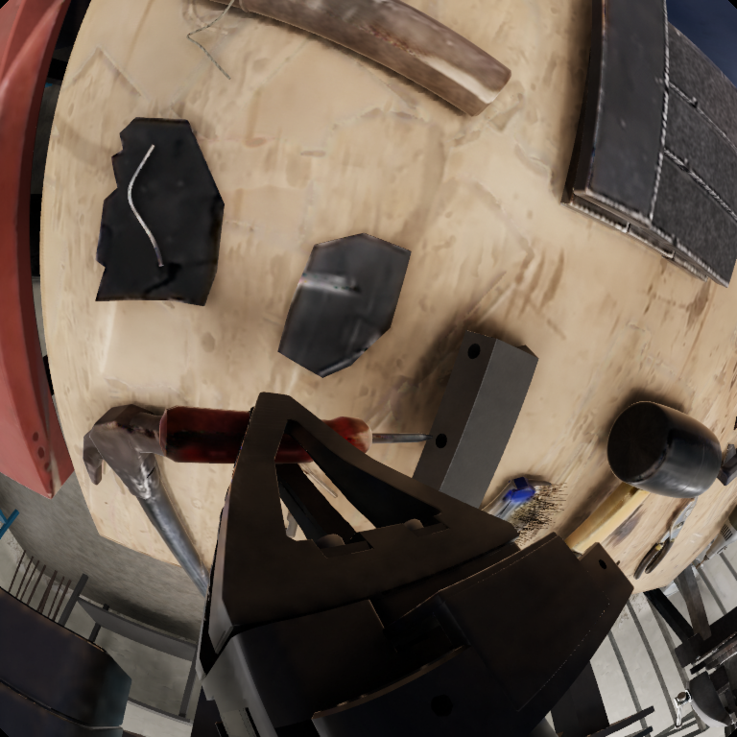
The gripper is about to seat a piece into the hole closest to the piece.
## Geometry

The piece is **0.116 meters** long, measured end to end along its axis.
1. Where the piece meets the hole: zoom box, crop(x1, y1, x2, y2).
crop(370, 380, 470, 480)
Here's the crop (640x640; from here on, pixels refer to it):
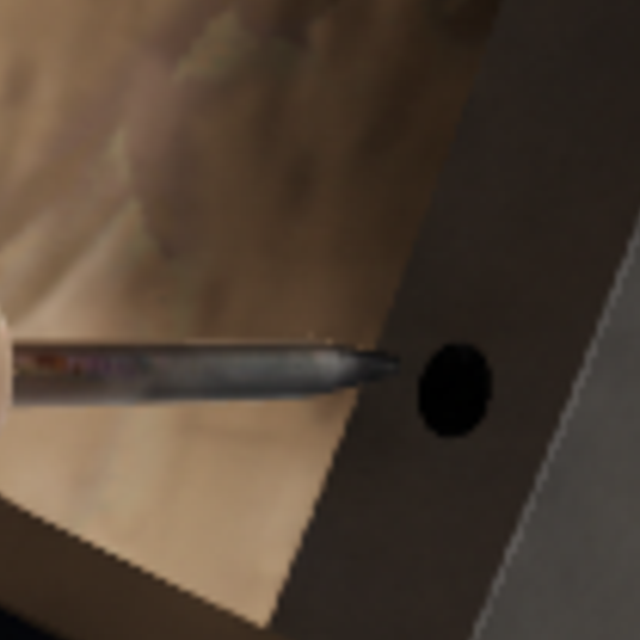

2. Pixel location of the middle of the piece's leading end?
(394, 365)

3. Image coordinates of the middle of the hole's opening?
(454, 390)

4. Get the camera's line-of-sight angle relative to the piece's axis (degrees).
41.9

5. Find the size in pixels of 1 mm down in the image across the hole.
13.7

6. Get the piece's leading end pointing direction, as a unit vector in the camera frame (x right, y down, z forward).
[0.79, 0.11, 0.60]

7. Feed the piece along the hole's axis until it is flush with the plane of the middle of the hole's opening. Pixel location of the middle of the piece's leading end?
(420, 367)

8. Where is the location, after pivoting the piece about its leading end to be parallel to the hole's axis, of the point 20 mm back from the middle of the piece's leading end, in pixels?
(189, 345)

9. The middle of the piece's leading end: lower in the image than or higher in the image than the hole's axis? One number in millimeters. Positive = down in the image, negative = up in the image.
-1

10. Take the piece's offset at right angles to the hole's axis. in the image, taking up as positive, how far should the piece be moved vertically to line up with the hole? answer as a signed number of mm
-1 mm

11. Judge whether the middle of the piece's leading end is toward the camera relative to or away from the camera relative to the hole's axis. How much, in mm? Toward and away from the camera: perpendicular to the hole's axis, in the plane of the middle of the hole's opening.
4 mm away

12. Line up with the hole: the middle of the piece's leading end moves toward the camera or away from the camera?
toward

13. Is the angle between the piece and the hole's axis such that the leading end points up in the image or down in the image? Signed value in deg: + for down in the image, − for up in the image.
-4.7

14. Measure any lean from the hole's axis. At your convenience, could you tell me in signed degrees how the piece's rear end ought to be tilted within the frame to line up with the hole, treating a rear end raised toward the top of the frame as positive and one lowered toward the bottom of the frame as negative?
+4.7°

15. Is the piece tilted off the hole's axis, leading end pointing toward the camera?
no

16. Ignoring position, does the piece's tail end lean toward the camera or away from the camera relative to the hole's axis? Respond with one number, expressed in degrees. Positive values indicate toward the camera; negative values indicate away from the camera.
2.2

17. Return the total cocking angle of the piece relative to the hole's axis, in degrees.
5.2
